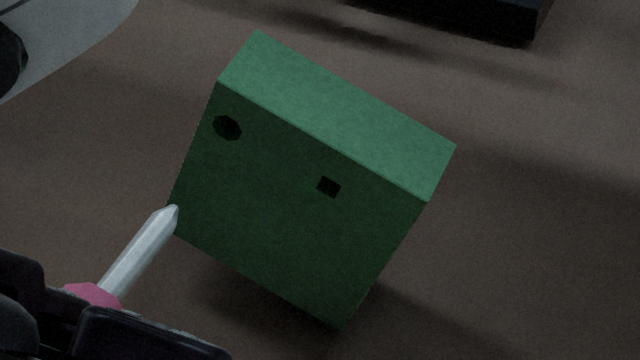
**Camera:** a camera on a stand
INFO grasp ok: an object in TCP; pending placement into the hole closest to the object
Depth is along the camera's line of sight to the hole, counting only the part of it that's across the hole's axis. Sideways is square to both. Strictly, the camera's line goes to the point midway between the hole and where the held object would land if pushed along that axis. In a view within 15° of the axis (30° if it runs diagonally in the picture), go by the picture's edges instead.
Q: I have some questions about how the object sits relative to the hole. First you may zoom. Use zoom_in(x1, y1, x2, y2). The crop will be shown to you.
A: zoom_in(20, 80, 300, 360)
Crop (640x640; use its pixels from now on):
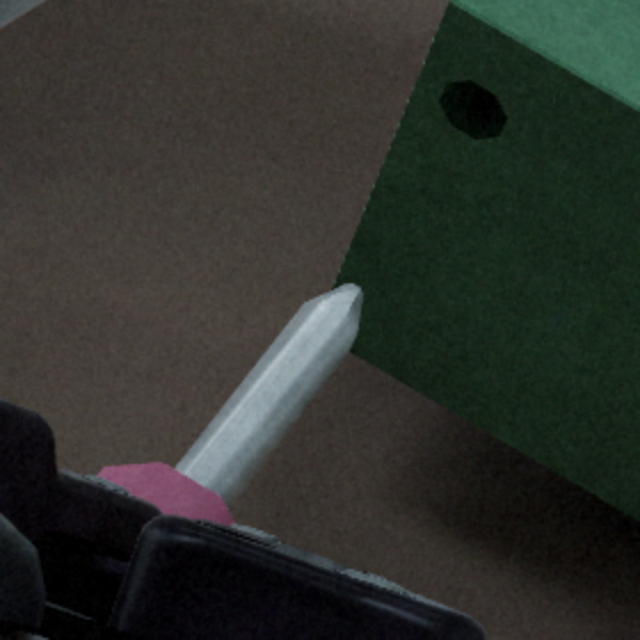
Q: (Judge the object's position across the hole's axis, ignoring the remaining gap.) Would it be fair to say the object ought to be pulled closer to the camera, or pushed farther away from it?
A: pulled
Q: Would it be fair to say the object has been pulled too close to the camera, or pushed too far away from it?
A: pushed
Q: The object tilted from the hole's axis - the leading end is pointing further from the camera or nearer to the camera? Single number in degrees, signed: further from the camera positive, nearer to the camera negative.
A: 4
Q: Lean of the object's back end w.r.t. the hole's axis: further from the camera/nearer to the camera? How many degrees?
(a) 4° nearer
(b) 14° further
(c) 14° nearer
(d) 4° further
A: a
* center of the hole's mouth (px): [472, 110]
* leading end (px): [354, 290]
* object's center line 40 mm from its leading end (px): [186, 510]
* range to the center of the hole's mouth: 34.4 cm
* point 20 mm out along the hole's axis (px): [400, 208]
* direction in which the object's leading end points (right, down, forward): [0.36, -0.56, 0.74]
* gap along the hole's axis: 32.2 mm
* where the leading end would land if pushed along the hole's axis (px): [473, 127]
